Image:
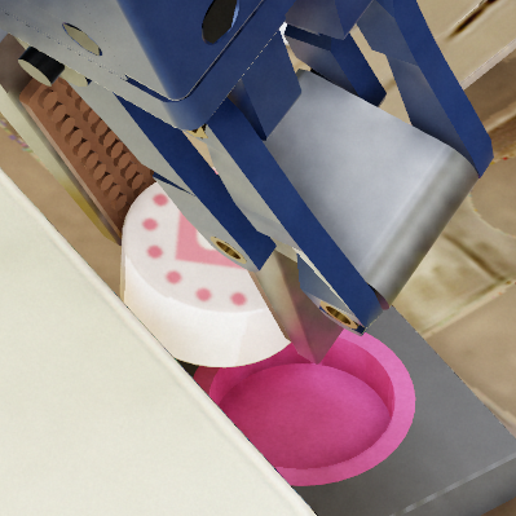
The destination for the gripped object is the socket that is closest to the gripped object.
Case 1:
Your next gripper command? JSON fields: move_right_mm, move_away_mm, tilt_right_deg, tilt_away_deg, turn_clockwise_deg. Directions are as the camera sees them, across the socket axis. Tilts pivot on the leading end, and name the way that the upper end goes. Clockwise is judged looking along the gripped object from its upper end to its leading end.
{"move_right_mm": 16.1, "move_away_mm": -3.2, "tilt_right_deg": -7, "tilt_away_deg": 8, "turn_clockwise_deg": 0}
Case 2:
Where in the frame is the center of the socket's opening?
(302, 397)
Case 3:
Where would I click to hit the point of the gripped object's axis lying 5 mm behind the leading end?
(219, 273)
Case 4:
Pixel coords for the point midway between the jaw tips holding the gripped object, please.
(240, 248)
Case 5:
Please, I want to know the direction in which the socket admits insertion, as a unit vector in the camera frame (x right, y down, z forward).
[-0.08, 0.74, 0.67]
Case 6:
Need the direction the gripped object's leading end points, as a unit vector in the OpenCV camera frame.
[-0.22, 0.64, 0.74]
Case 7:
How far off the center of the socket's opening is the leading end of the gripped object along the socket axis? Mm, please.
25.8 mm
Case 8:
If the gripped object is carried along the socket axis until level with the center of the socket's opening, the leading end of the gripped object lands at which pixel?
(220, 386)
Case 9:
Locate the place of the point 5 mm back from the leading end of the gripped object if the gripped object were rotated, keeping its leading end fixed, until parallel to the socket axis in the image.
(215, 271)
